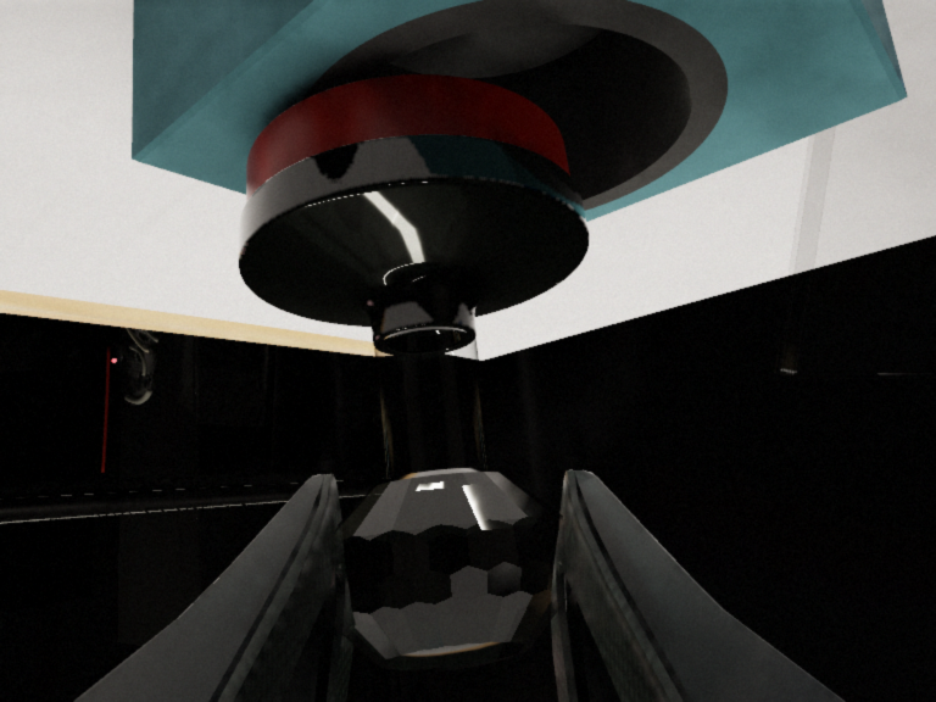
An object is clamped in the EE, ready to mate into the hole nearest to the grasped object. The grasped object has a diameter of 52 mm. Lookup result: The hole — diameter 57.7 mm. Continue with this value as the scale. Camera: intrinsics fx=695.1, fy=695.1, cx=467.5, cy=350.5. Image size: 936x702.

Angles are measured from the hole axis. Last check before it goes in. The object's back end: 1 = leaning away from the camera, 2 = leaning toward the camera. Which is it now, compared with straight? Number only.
2
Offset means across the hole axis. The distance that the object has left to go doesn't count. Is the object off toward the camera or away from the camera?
toward the camera
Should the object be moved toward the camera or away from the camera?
away from the camera
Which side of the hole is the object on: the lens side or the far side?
the lens side
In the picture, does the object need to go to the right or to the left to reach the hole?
It needs to go to the right.
